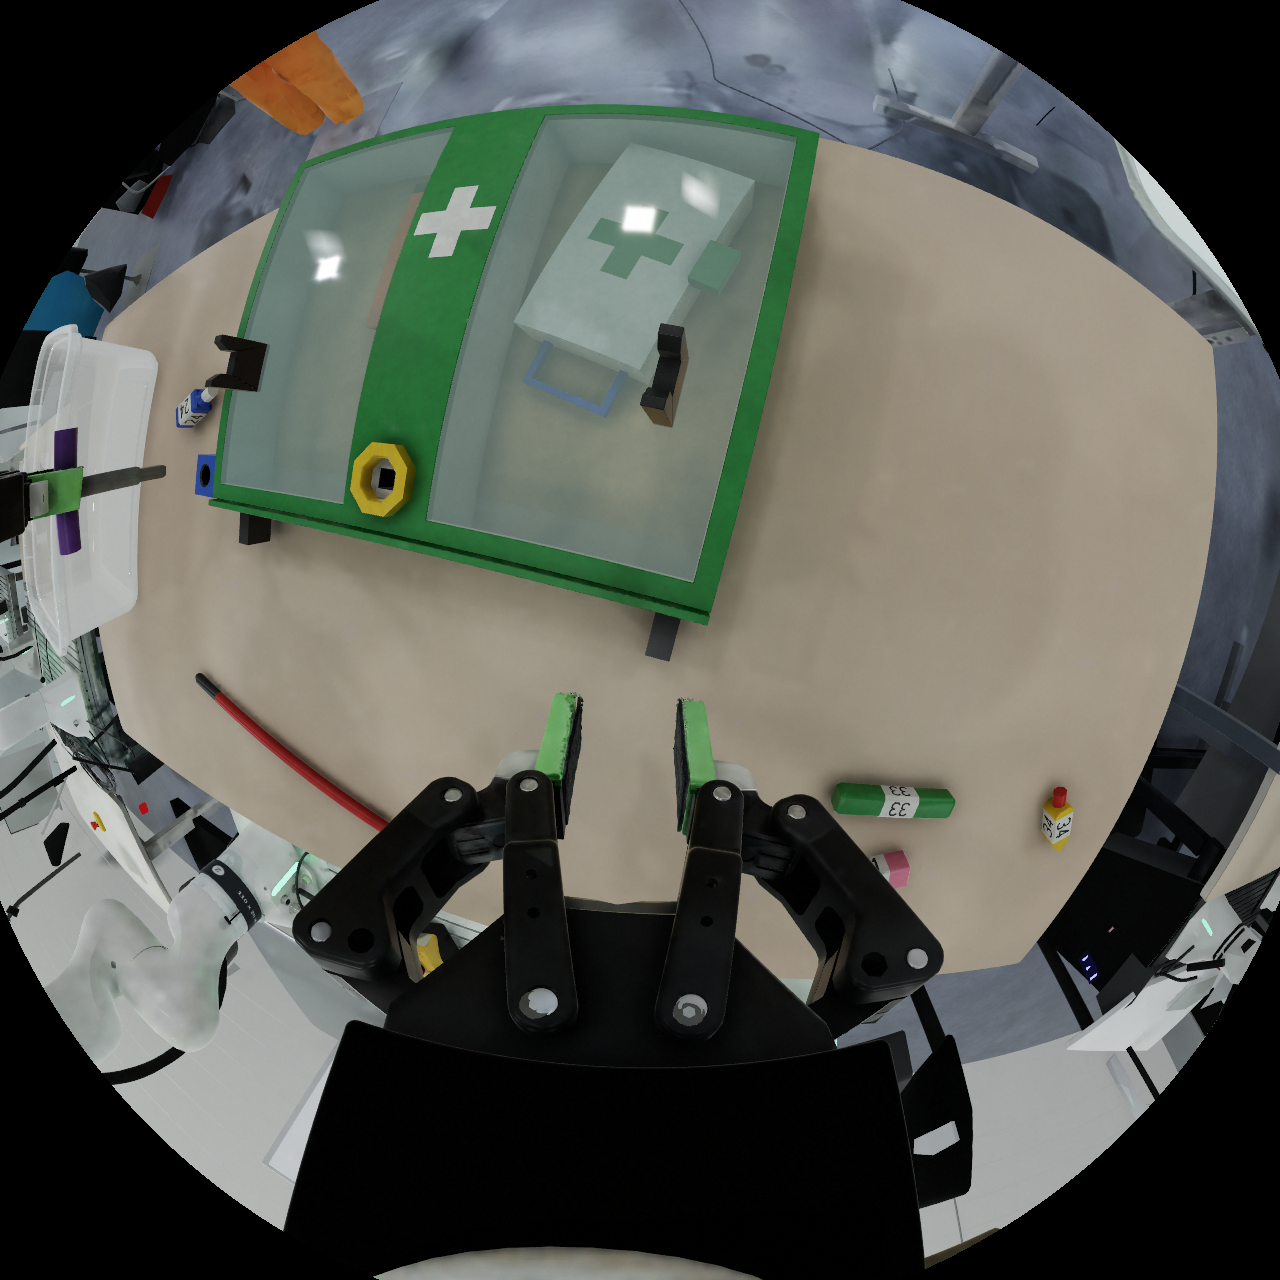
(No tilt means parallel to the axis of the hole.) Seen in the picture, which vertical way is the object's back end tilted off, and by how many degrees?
Down, 4°

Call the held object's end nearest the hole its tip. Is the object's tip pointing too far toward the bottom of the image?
No

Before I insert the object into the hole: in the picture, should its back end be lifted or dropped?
Lifted

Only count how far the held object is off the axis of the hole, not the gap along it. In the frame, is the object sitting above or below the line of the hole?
Above

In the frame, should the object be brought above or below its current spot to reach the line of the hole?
Below
